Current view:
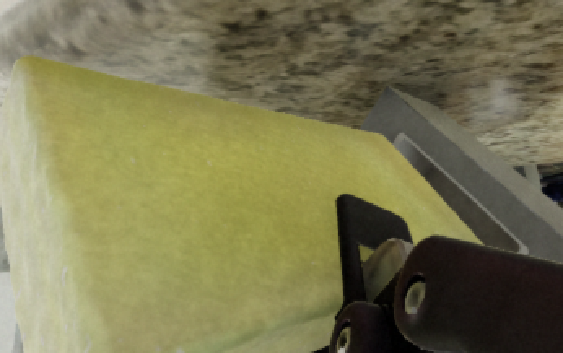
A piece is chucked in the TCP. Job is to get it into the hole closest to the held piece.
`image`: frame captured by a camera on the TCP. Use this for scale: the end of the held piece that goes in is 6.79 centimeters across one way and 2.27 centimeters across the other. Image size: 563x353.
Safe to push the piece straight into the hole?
No. Roll the piece 4° counterclockwise, as seen from its back end. Then guide it straight in.
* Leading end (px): (418, 209)
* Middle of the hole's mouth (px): (439, 209)
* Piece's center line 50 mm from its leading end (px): (328, 212)
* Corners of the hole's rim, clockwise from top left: (404, 136), (523, 247), (481, 296), (374, 179)
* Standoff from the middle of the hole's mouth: 18.3 mm
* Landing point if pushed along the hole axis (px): (440, 209)
